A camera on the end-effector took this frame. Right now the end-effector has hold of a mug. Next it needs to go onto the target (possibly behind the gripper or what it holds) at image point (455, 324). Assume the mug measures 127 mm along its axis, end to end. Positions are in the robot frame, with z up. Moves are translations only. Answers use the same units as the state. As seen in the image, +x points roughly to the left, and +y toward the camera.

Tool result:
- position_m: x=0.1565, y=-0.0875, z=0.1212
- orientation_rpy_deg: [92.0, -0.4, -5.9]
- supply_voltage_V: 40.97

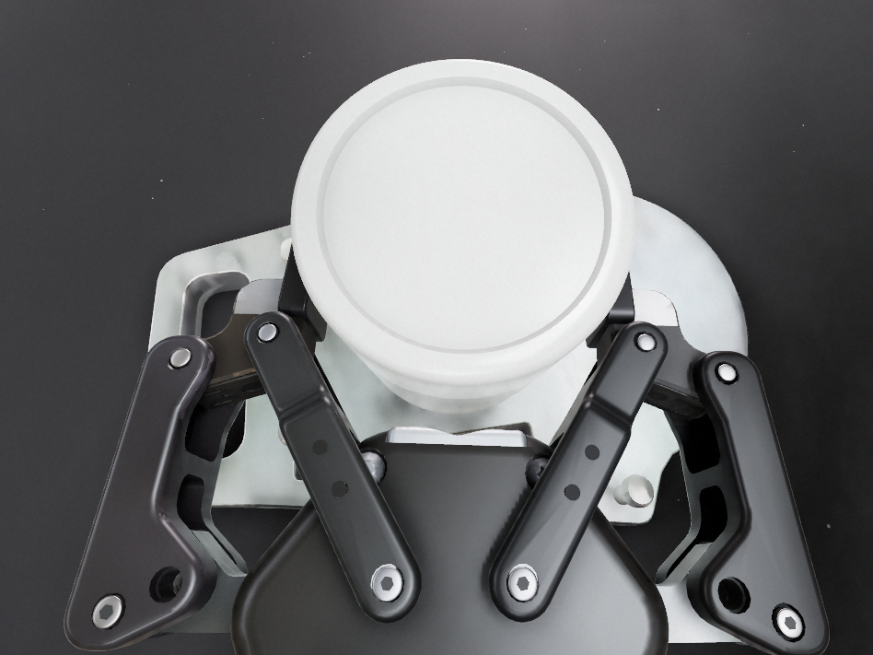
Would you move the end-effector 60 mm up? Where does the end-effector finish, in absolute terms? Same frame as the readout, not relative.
x=0.1565, y=-0.0875, z=0.1812

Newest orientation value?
[92.0, -0.4, -5.9]

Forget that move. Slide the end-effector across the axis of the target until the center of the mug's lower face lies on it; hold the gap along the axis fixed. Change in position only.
x=-0.0003, y=-0.0025, z=0.0000
